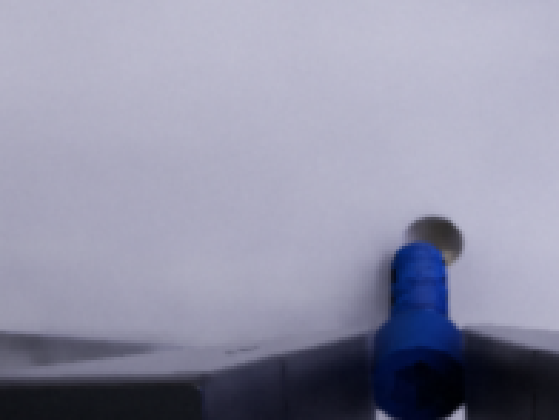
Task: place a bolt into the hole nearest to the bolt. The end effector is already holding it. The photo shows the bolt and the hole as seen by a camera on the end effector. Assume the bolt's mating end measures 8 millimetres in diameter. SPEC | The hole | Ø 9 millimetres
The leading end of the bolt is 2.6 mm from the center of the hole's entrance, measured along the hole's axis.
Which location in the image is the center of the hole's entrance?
[432, 244]
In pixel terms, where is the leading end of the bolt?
[418, 265]
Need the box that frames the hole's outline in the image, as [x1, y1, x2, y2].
[402, 217, 462, 269]
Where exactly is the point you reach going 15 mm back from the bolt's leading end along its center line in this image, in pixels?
[418, 324]
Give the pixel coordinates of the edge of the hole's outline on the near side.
[432, 217]
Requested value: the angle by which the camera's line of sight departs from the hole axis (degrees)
31
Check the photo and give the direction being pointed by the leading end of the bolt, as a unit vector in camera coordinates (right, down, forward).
[0.02, -0.47, 0.88]
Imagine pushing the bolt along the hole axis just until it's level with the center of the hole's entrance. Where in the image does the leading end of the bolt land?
[418, 256]
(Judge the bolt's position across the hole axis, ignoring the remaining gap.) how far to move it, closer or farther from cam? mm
closer, 2.1 mm
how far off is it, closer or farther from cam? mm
farther, 2.1 mm
